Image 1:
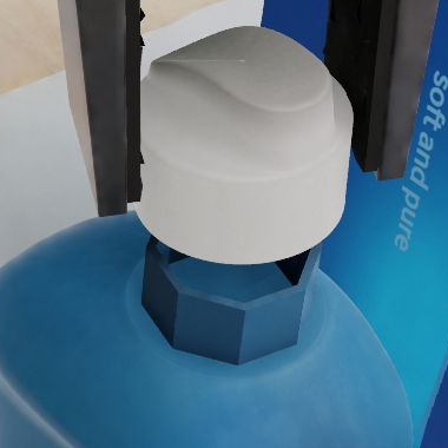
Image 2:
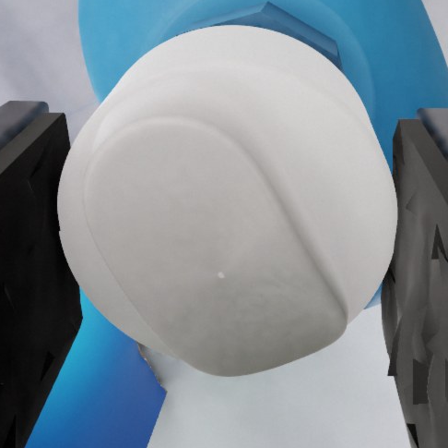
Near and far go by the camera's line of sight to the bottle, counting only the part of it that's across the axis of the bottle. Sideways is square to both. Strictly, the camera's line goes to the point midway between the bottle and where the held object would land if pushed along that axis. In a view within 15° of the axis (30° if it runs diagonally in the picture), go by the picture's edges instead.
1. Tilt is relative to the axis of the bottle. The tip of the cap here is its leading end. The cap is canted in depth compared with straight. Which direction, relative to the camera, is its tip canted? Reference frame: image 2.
Toward the camera
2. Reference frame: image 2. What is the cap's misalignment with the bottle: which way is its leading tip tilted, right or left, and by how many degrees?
Left, 5 degrees
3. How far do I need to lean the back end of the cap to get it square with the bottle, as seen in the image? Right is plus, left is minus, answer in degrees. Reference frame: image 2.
-5°
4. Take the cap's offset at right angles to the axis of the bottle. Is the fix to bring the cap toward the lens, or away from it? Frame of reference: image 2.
Toward the lens, 2.8 mm.
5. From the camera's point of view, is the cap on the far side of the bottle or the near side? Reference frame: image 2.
The far side
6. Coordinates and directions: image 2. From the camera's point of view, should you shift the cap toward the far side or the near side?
The near side
